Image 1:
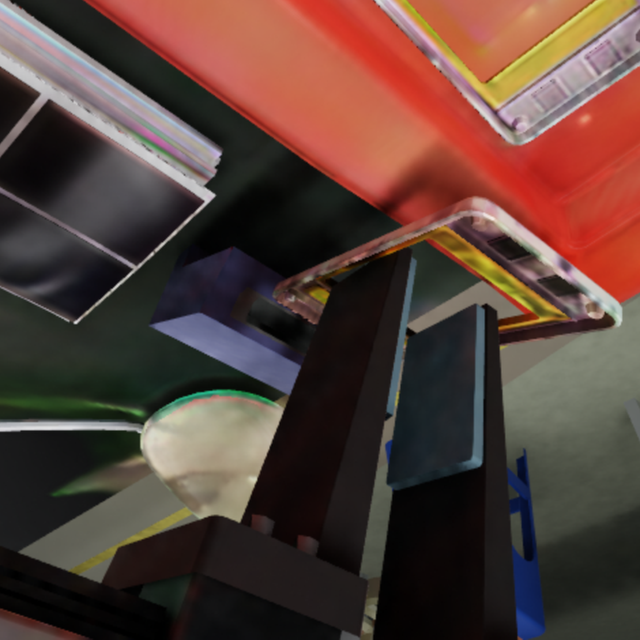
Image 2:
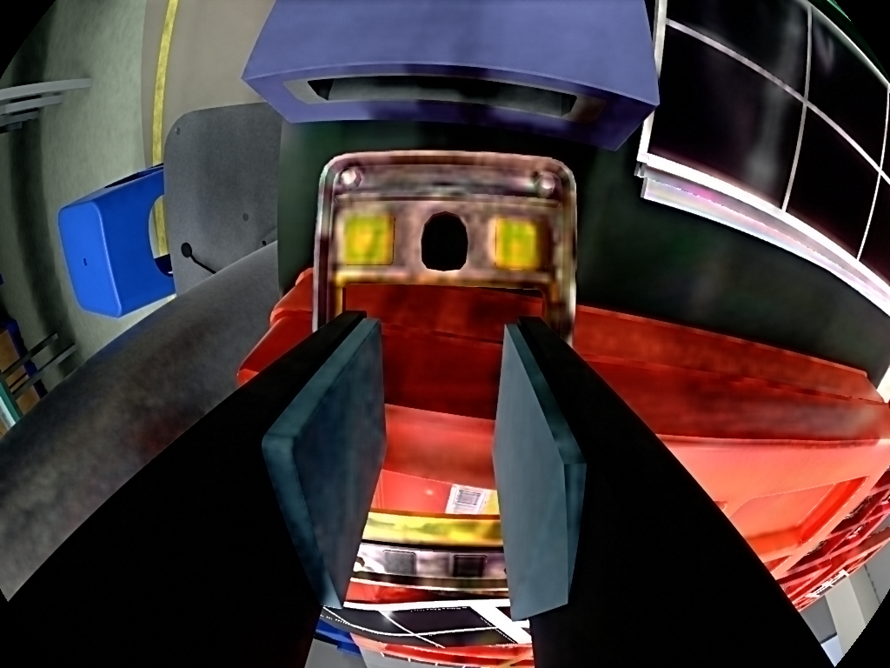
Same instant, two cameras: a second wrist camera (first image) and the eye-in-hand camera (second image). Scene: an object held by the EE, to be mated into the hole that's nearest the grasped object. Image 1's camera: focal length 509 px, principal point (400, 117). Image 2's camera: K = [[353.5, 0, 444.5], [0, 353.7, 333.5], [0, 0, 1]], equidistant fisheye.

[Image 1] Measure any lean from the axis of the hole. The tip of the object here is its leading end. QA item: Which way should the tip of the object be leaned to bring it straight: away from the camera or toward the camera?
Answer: The tip should be leaned 5.1° toward the camera.
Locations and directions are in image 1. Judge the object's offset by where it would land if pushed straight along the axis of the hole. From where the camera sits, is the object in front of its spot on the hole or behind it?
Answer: in front
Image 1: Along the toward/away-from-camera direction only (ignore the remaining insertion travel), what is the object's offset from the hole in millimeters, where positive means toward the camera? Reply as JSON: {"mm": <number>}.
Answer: {"mm": 1.6}
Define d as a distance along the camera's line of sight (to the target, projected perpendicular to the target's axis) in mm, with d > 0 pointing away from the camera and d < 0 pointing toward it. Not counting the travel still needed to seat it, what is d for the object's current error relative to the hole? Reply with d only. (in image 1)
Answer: -1.6
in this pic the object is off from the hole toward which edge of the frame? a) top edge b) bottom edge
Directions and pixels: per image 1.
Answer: a
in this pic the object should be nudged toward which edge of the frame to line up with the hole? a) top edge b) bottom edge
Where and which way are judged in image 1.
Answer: b
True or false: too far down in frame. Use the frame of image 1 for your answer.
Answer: False
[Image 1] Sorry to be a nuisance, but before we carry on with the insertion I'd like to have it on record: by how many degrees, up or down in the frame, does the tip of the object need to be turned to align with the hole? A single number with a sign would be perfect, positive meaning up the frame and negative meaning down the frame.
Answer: +3.3°
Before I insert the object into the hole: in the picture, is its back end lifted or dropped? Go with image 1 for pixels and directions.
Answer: Lifted
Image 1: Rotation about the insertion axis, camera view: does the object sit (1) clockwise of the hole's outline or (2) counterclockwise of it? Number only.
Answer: 1
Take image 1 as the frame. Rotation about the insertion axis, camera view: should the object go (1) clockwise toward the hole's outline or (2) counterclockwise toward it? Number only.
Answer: 2
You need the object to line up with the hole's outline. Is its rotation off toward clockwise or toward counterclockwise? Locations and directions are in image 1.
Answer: It's off toward clockwise.
